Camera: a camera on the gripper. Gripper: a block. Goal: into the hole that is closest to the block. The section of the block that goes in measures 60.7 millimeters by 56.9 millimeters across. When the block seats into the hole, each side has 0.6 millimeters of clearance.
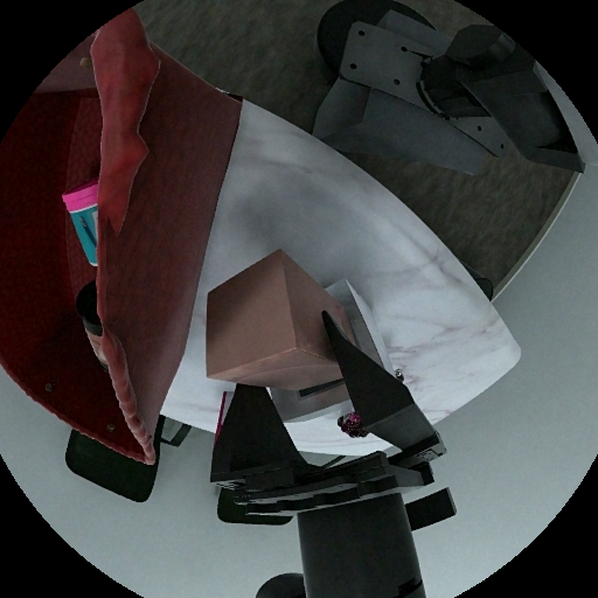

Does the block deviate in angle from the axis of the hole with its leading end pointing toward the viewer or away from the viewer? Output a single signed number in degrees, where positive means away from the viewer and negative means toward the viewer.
1
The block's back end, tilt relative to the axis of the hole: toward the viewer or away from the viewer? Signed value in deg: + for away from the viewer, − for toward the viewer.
-1
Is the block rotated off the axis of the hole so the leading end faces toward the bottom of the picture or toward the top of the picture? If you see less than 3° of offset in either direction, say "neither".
neither
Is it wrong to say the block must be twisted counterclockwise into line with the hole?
No
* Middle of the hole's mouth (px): [322, 354]
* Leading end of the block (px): [321, 350]
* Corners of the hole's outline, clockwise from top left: [286, 340], [342, 310], [366, 370], [300, 397]
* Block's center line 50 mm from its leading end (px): [289, 336]
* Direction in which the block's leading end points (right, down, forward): [0.51, 0.37, 0.77]
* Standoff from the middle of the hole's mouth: 2.5 mm
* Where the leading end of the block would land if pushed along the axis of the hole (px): [323, 351]
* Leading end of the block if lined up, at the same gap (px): [320, 353]
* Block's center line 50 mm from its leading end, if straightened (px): [289, 334]
